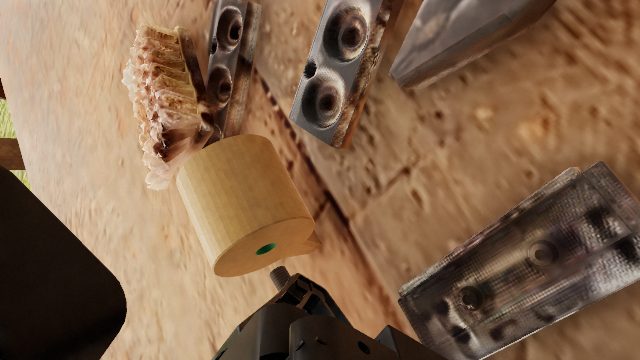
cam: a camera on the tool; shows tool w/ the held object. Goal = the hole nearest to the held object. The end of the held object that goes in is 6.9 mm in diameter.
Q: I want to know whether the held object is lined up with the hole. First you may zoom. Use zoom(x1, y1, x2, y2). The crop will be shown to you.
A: zoom(220, 220, 320, 320)
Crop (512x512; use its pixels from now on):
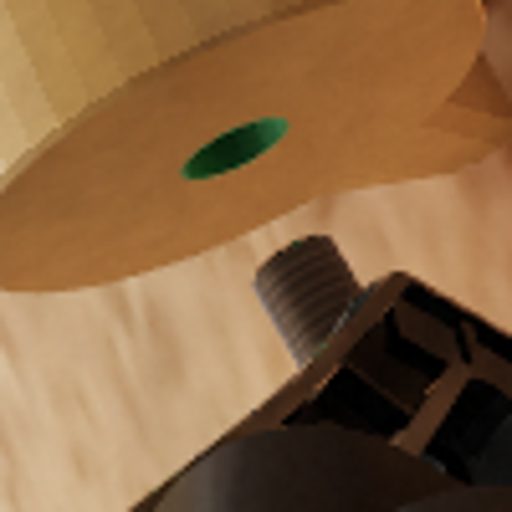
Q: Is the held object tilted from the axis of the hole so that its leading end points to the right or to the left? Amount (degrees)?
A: left, 5 degrees
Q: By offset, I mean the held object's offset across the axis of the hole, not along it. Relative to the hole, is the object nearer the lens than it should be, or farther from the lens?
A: Farther
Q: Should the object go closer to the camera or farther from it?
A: Closer
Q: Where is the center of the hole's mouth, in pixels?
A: (235, 149)
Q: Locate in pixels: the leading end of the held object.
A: (288, 256)
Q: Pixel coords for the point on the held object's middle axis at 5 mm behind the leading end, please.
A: (322, 313)
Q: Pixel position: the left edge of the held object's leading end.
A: (247, 281)
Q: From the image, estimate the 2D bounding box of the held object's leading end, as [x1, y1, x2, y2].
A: [248, 229, 328, 283]
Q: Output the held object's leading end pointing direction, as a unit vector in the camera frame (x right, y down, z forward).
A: [-0.53, -0.76, 0.38]
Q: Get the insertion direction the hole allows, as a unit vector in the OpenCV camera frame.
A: [-0.46, -0.80, 0.39]
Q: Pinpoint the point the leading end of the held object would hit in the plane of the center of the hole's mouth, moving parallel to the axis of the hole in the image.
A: (243, 161)
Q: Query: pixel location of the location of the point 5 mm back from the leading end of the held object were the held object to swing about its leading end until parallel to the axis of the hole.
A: (317, 316)
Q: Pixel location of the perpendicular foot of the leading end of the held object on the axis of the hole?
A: (281, 245)
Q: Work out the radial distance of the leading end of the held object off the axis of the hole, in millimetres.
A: 3.4 mm
